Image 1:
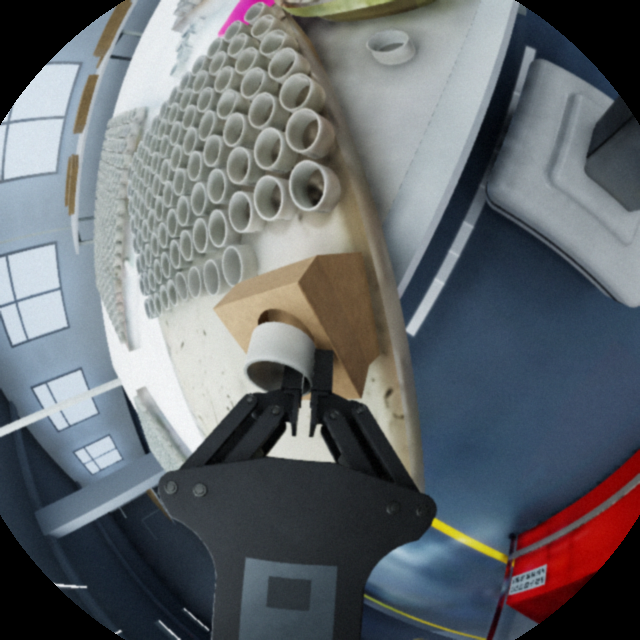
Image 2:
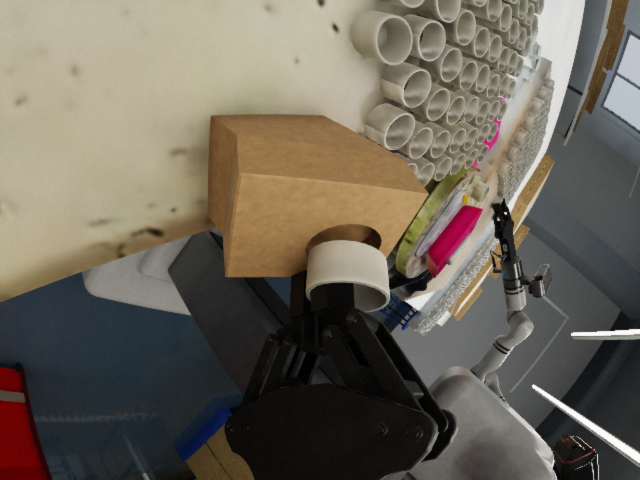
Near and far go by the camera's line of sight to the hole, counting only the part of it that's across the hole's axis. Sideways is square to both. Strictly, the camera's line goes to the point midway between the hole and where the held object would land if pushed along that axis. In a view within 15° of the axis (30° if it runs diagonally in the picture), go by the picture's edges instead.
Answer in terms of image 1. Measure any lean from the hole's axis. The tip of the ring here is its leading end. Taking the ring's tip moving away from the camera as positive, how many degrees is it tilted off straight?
-2.5°

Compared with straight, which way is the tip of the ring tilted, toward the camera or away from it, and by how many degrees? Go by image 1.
Toward the camera, 2.5°

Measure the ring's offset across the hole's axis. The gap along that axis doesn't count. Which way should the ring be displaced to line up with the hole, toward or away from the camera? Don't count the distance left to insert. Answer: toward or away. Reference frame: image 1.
away

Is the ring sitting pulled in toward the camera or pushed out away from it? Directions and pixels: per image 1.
Pulled in toward the camera, 2 mm.

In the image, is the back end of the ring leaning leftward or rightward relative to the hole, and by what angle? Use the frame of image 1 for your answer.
Rightward, 16.3°

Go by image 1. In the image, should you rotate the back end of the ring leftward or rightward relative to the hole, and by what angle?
Leftward, 16.3°

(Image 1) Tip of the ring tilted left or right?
Left
